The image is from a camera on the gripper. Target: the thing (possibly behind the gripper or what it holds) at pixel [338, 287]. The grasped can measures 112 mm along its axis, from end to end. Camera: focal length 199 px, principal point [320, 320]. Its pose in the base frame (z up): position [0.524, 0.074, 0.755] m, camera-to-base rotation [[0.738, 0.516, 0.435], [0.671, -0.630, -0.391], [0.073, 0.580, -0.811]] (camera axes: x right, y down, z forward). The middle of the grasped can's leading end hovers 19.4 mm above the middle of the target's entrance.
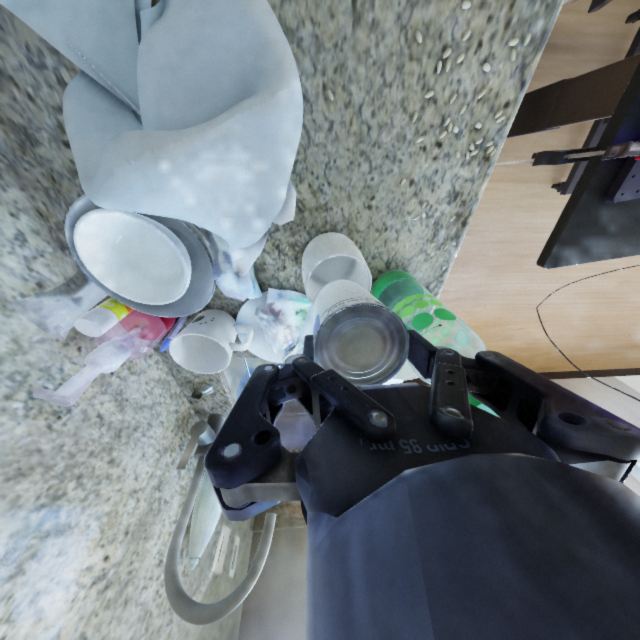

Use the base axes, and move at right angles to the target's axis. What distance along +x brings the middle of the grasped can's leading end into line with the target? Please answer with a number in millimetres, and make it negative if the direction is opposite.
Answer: -16

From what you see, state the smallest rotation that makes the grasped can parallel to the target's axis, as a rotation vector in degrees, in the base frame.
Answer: [10, 12, 0]

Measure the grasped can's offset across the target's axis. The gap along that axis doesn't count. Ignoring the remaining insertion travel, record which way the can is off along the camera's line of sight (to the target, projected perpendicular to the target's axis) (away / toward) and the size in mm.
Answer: Away, 20 mm

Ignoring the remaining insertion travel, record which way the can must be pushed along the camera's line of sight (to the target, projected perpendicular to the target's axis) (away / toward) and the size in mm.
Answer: Toward, 20 mm
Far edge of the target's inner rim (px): [346, 311]
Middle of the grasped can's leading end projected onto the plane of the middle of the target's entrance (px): [339, 300]
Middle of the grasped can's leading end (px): [342, 308]
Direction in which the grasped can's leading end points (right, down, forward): [-0.03, -0.35, 0.94]

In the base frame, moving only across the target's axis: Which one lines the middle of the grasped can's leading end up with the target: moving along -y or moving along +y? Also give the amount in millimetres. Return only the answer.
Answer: +y, 14 mm

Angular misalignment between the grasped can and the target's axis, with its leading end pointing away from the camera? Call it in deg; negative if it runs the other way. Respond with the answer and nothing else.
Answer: 15

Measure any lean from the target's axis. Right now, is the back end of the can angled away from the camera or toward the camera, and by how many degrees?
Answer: Toward the camera, 15 degrees

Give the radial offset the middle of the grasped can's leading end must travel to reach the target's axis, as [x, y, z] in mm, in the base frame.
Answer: [-15.8, 13.5, 0.0]
